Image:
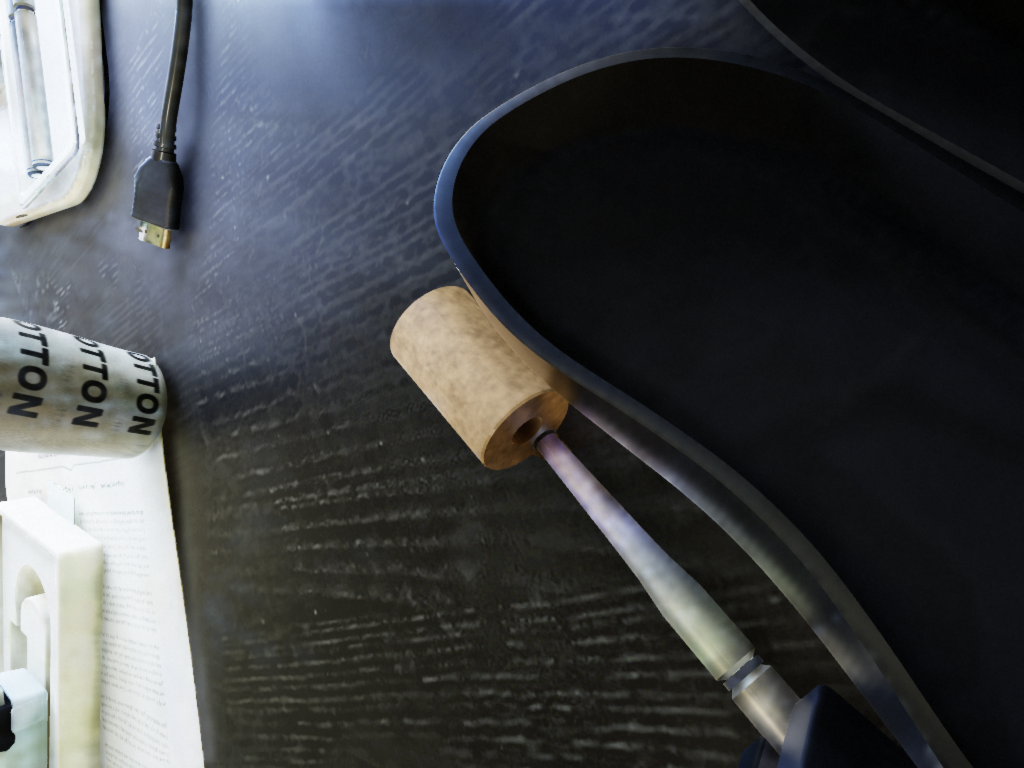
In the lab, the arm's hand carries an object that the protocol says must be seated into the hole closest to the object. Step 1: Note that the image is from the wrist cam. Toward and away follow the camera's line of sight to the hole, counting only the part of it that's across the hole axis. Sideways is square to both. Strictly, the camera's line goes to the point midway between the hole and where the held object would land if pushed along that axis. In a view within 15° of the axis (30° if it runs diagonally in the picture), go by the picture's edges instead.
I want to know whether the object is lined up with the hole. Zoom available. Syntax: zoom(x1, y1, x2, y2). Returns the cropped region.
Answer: zoom(480, 380, 640, 540)
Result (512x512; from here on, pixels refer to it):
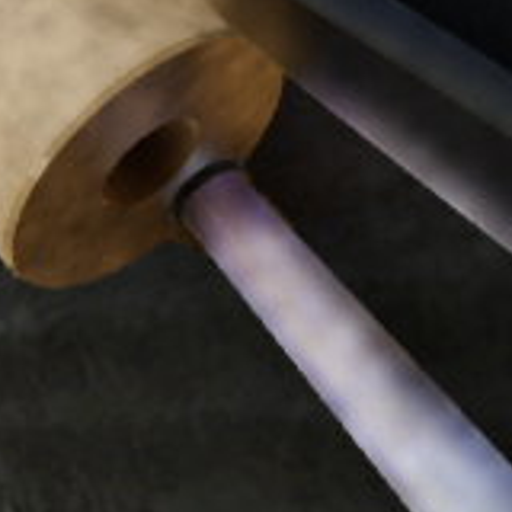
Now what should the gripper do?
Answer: Move the object 1.6 mm left and 7.7 mm to the near side. Then slide it straight in.
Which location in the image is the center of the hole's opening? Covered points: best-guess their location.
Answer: (150, 164)
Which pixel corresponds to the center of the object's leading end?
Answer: (202, 187)
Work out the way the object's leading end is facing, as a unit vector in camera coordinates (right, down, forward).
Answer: [-0.58, -0.68, 0.45]
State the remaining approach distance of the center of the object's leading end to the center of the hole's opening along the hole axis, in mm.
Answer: 0.4 mm
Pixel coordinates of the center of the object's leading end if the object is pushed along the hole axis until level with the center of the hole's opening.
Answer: (199, 183)
